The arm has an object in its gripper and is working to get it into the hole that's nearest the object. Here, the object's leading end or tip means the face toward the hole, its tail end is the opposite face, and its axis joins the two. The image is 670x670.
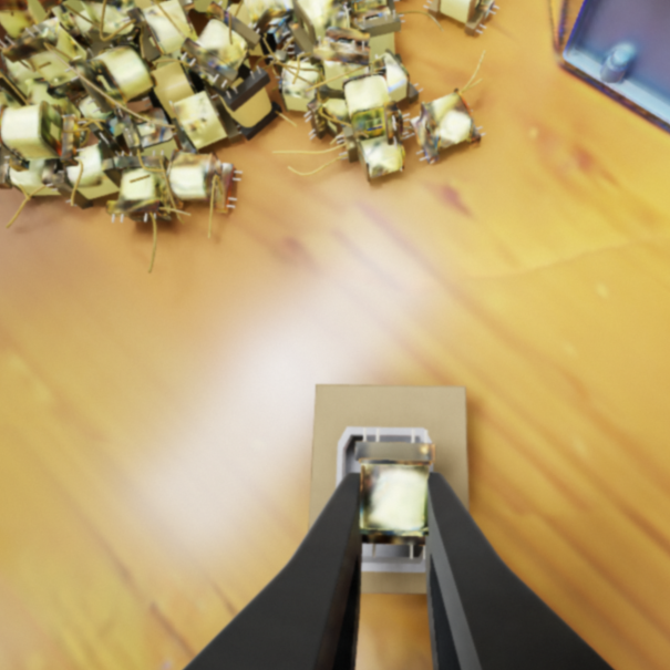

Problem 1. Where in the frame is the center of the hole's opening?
(384, 497)
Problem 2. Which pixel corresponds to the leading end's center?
(394, 490)
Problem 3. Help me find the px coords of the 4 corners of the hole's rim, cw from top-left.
(343, 434), (427, 435), (428, 564), (338, 562)
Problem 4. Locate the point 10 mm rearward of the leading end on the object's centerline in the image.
(394, 495)
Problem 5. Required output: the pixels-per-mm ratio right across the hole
3.9
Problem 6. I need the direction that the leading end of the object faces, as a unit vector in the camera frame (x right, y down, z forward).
[0.01, 0.25, 0.97]
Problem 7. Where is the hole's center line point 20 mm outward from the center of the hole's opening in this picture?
(382, 504)
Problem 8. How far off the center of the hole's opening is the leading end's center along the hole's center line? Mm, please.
Hard to tell when looking along the axis: roughly 17 to 32 mm. A look from the side would help.
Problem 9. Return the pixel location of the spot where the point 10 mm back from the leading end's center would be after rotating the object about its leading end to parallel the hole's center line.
(393, 493)
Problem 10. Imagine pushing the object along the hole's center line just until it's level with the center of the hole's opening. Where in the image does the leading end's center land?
(394, 484)
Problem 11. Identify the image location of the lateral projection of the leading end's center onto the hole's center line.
(381, 505)
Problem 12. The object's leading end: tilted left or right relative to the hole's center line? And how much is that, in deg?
Left, 0.4°
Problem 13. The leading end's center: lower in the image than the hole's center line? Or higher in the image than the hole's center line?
Higher
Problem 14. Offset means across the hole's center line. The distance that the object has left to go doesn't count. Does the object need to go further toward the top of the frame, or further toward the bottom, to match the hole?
Further toward the bottom
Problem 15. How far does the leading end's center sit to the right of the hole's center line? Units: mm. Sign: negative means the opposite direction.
+2.6
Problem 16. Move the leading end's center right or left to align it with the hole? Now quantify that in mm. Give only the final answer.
Left, 2.6 mm
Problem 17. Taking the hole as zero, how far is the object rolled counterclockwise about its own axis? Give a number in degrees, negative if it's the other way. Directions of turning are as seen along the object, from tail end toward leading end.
-0.8
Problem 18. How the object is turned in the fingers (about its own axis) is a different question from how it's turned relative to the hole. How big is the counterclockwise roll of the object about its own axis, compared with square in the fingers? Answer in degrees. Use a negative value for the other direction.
-1.5
